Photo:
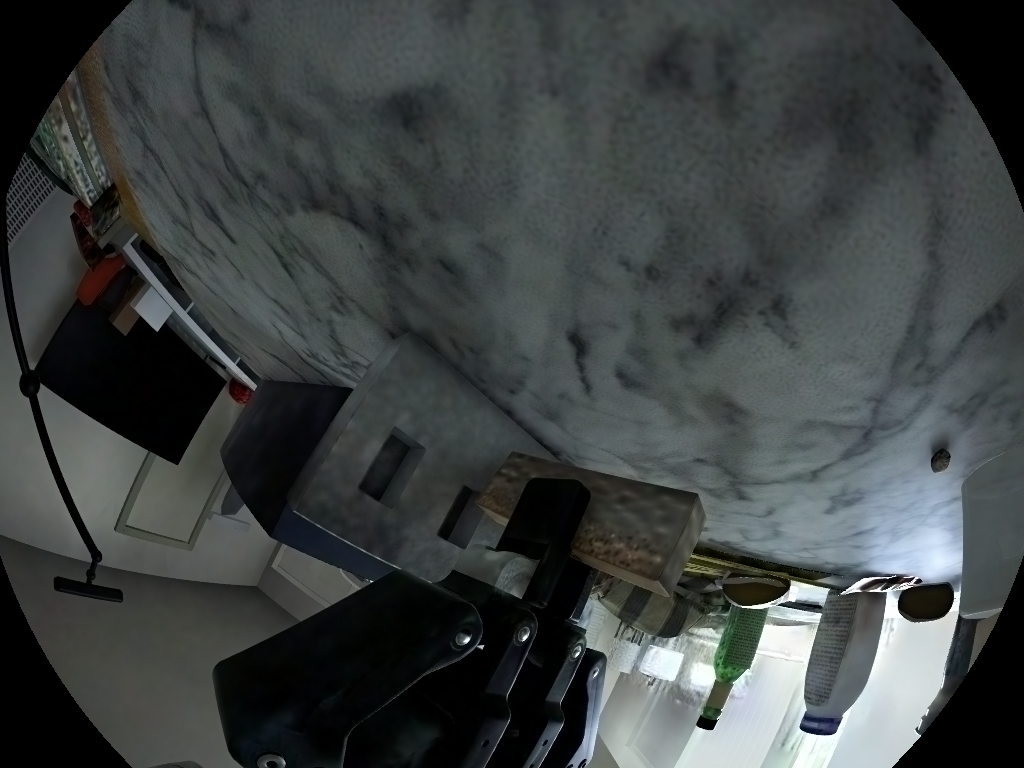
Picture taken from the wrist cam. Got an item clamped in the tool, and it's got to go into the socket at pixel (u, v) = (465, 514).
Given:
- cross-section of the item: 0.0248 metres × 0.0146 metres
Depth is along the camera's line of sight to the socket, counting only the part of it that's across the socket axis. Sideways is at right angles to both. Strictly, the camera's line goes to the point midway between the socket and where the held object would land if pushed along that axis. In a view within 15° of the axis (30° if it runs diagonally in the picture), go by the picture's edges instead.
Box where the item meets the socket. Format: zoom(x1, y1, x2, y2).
zoom(330, 300, 760, 730)
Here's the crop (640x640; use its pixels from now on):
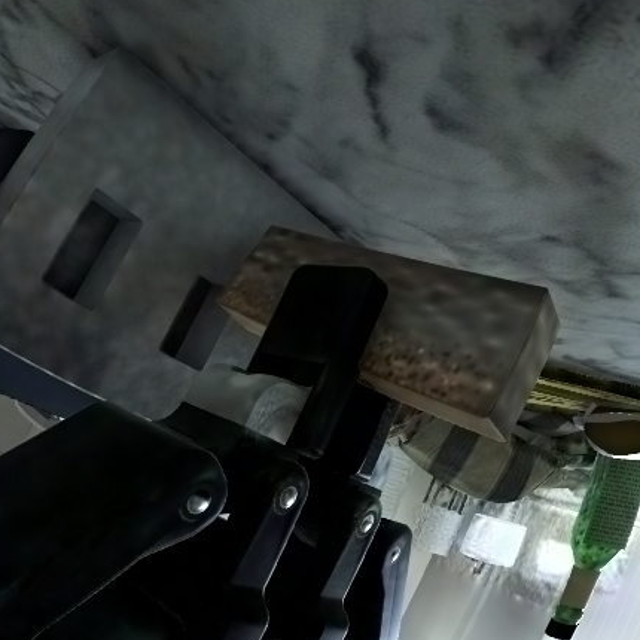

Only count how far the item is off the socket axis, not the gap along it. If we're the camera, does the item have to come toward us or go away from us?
toward us

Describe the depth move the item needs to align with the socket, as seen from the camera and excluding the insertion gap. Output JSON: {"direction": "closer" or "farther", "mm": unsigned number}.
{"direction": "closer", "mm": 6}

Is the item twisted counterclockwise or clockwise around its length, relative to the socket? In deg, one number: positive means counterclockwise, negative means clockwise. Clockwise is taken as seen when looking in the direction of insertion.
-7.8

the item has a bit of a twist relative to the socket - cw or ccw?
cw

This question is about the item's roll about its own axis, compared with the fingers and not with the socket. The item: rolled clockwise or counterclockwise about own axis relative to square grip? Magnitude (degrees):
clockwise, 3.9°

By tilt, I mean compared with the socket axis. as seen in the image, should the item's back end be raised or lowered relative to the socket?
it should be raised.

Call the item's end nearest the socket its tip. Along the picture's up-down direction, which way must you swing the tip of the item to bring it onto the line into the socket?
Downward

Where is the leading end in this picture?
(258, 276)

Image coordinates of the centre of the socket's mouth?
(202, 319)

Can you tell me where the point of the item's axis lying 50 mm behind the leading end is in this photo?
(415, 333)

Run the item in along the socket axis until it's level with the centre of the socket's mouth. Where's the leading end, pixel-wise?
(231, 271)

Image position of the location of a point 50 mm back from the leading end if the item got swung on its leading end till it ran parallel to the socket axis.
(421, 301)
